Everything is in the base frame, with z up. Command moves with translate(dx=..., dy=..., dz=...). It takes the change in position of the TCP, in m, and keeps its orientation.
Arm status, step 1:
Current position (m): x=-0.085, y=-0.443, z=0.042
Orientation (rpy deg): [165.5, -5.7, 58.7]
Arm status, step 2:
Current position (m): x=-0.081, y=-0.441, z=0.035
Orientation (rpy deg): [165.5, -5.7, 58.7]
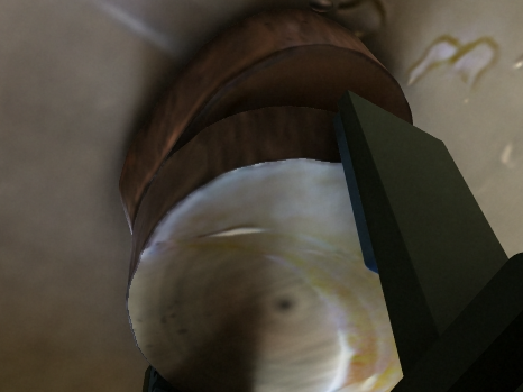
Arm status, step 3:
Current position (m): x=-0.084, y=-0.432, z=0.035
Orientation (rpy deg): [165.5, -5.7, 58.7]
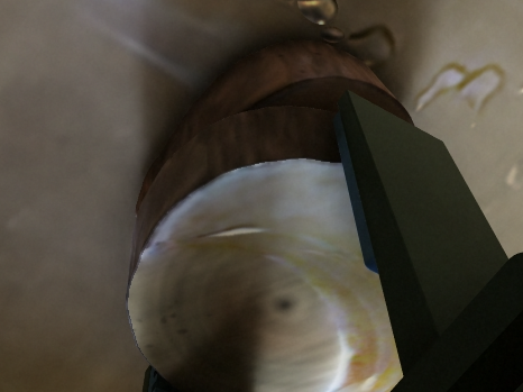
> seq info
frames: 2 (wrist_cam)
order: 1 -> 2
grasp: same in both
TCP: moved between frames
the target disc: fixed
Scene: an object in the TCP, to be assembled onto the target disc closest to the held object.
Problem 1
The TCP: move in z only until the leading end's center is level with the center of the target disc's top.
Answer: translate(dx=0.000, dy=0.000, dz=-0.011)
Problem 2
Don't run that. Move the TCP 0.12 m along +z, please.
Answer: translate(dx=0.000, dy=0.000, dz=0.120)
